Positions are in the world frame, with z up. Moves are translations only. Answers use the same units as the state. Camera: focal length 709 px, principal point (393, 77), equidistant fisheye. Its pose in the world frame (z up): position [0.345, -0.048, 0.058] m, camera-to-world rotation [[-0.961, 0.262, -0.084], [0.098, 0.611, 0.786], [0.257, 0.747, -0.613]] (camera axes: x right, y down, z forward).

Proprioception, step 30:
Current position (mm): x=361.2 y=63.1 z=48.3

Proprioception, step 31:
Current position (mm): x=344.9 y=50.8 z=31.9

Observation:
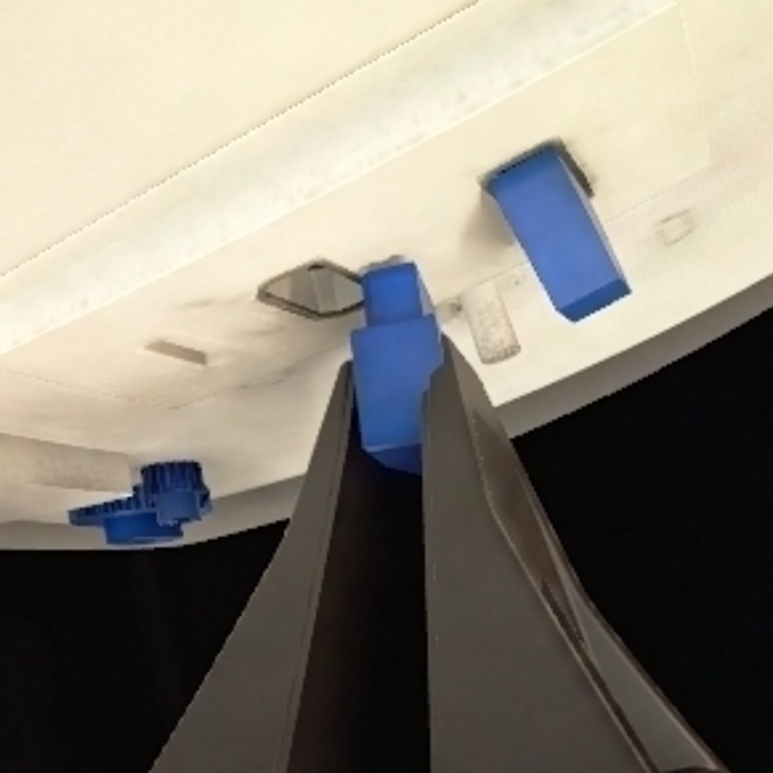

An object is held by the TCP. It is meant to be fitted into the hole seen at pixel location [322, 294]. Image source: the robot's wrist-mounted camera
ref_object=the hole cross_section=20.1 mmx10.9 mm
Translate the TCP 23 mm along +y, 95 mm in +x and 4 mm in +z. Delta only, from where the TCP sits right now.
x=95.0 y=23.0 z=4.0
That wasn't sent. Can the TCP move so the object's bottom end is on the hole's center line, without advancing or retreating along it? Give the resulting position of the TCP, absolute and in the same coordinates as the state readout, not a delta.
x=356.1 y=51.0 z=31.9
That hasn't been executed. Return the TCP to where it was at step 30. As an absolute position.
x=361.2 y=63.1 z=48.3
